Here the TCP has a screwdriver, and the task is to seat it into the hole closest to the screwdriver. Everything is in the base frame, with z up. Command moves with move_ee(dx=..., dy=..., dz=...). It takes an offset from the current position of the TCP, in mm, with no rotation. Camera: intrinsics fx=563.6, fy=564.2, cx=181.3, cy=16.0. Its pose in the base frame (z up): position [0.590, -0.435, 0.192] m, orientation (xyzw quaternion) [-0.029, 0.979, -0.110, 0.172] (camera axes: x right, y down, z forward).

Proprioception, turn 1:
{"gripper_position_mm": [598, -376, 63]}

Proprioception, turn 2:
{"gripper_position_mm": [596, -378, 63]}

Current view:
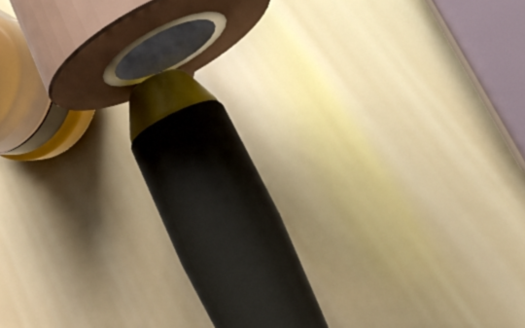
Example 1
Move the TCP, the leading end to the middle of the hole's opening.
move_ee(dx=-6, dy=-5, dz=10)
